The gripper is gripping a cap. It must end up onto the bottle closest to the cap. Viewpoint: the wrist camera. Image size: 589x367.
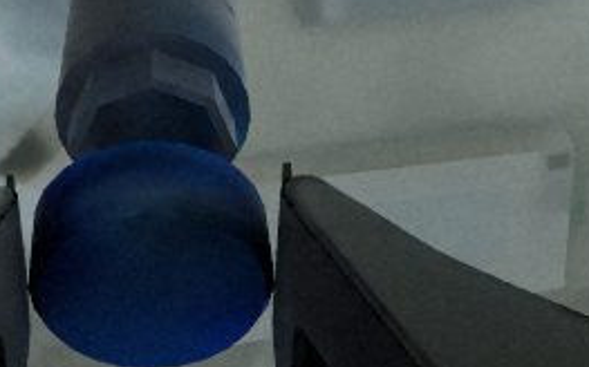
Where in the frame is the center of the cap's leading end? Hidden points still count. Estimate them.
(149, 229)

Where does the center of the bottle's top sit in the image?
(152, 150)

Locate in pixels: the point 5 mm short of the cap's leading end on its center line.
(150, 262)

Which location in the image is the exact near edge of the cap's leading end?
(151, 140)

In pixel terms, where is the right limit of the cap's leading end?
(266, 228)

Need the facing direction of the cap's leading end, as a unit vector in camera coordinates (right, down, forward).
[-0.02, -0.64, 0.77]

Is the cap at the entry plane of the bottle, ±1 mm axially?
No

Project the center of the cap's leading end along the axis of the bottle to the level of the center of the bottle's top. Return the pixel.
(151, 151)

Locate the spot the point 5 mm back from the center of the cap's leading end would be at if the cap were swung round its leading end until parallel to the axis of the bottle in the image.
(149, 259)

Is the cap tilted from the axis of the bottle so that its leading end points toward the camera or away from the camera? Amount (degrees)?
Toward, 6 degrees

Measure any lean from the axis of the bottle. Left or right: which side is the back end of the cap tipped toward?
Right

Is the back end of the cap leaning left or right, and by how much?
Right, 2°
